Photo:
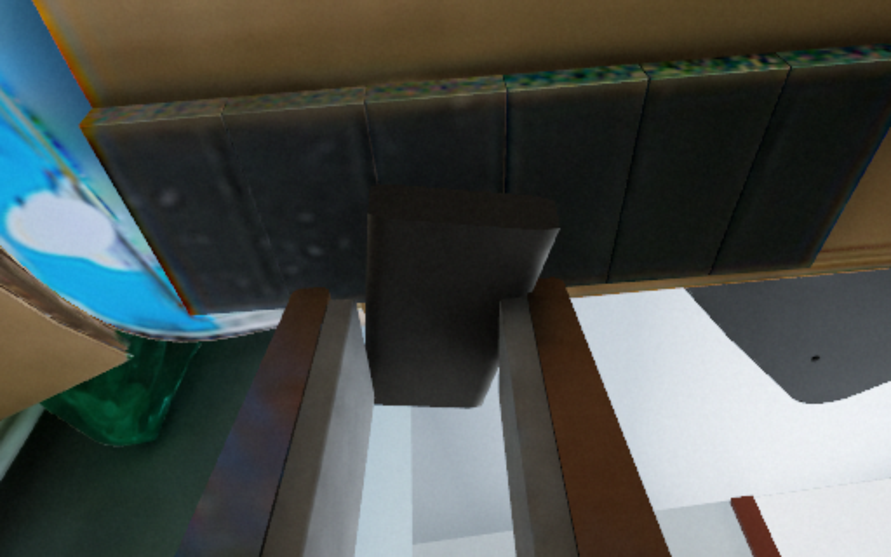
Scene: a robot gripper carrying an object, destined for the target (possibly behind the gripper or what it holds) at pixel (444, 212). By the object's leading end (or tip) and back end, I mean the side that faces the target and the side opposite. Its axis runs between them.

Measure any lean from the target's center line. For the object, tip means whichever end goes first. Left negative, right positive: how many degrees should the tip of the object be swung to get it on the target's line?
-3°
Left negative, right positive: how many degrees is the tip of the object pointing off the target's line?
3°
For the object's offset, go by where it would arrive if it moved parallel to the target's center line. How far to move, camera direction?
2.8 mm away from the camera.
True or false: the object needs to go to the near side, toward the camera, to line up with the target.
False
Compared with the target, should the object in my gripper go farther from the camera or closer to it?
It should go farther from the camera.
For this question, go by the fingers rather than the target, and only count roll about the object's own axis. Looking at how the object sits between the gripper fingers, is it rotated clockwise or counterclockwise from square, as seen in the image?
Clockwise
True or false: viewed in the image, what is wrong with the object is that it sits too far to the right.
False
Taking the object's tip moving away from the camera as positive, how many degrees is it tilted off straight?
-8°
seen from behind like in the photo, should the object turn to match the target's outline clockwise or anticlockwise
anticlockwise
